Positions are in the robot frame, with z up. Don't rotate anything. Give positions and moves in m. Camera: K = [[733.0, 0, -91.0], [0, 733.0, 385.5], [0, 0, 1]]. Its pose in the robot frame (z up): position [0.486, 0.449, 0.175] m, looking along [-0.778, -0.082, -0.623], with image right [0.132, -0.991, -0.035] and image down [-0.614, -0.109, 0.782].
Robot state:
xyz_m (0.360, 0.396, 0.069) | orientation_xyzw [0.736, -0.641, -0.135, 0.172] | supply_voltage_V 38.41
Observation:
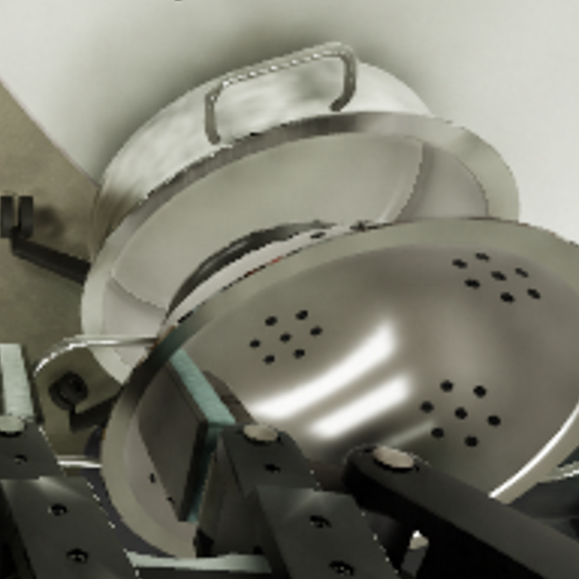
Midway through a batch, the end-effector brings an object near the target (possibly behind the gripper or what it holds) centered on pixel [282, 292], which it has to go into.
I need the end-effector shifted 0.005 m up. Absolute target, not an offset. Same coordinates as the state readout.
(0.360, 0.396, 0.074)
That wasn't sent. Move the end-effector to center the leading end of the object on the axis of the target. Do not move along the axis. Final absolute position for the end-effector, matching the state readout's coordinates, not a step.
(0.363, 0.393, 0.069)
